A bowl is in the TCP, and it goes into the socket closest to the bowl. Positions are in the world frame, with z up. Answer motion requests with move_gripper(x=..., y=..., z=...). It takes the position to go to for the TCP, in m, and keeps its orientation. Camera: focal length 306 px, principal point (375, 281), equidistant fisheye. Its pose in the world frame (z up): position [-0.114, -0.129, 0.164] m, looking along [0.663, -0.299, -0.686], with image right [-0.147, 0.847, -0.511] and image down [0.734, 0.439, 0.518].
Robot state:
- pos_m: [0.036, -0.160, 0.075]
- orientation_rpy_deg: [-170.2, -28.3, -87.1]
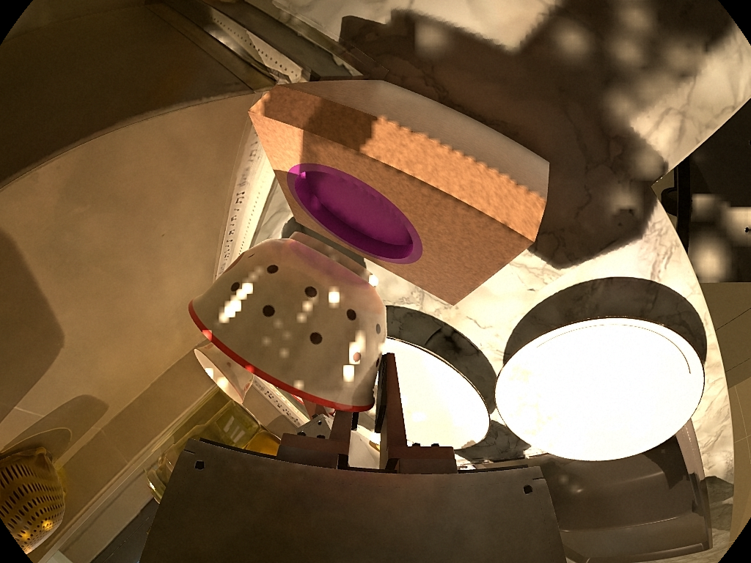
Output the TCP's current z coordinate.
0.075

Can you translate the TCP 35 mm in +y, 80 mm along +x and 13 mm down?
move_gripper(x=0.116, y=-0.125, z=0.062)
